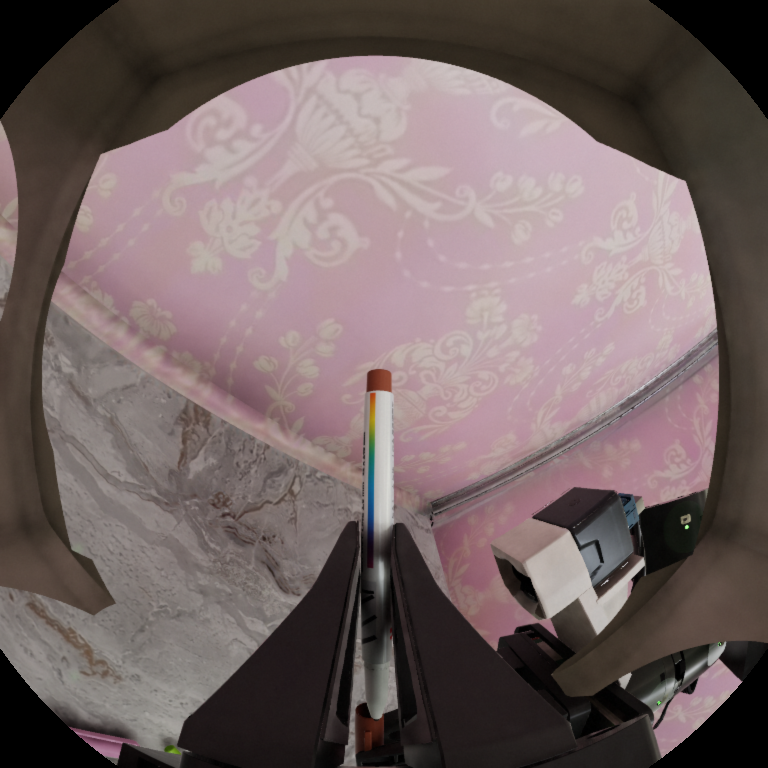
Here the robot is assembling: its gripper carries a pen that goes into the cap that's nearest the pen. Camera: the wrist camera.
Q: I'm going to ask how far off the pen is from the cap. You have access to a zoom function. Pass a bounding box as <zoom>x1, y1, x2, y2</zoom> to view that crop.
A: <zoom>320, 630, 450, 760</zoom>
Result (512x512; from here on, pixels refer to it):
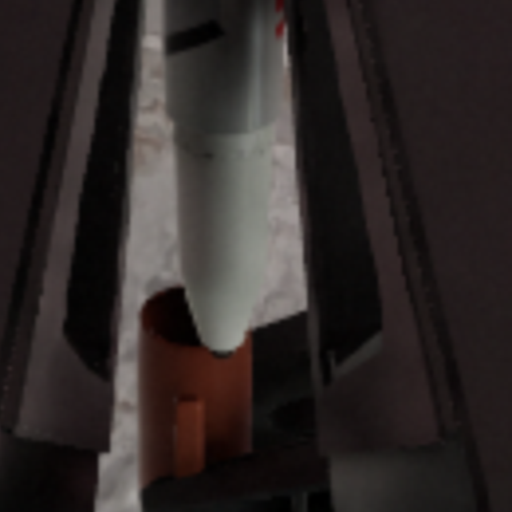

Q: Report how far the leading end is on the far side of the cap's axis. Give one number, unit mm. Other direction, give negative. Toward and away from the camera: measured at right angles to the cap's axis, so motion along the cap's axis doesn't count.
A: -9

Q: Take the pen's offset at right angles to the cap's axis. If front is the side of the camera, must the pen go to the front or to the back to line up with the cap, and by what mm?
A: To the back, 9 mm.

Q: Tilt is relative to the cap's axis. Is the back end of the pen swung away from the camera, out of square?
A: Yes

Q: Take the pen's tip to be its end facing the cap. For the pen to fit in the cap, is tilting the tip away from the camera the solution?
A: Yes

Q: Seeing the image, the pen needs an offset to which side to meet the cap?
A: The left

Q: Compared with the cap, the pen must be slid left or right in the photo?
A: Left
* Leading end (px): x=222, y=357
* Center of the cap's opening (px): x=194, y=315
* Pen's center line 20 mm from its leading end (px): x=222, y=208
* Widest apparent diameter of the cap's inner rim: 95 px
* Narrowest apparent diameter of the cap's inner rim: 57 px
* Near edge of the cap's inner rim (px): x=193, y=345
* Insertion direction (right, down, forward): [-0.02, 0.98, -0.22]
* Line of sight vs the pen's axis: 48 degrees
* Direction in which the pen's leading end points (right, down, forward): [-0.01, 0.95, -0.31]
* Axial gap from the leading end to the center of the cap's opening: 3 mm
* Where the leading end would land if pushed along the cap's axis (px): x=221, y=375
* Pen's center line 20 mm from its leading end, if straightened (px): x=224, y=220
